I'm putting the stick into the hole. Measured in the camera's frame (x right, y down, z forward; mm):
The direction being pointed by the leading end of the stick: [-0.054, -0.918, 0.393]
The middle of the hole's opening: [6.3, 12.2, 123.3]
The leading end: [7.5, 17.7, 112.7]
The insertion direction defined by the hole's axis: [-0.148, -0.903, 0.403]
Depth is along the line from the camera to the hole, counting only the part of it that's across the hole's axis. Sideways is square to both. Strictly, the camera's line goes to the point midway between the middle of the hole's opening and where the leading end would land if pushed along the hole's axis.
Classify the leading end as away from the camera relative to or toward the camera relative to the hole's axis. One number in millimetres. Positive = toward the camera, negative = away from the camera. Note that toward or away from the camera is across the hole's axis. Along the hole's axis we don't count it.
7.4
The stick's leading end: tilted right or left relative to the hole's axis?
Right
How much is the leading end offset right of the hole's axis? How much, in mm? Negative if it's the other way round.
0.6
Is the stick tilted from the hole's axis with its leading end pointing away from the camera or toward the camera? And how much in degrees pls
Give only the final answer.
0°
